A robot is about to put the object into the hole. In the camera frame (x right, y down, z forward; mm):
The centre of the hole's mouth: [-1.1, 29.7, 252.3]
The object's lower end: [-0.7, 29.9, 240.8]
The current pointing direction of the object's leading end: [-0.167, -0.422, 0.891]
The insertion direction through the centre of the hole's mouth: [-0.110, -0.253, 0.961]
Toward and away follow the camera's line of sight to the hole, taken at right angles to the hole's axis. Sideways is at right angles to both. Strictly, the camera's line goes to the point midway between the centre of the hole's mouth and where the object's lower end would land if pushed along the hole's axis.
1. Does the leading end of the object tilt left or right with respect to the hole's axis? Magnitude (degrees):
1° left
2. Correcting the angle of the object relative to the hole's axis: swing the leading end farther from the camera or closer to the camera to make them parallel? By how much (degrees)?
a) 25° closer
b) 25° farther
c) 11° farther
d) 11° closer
c
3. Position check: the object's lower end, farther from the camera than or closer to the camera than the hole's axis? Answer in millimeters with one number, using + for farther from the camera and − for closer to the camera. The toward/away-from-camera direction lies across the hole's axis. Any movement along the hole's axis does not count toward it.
-3
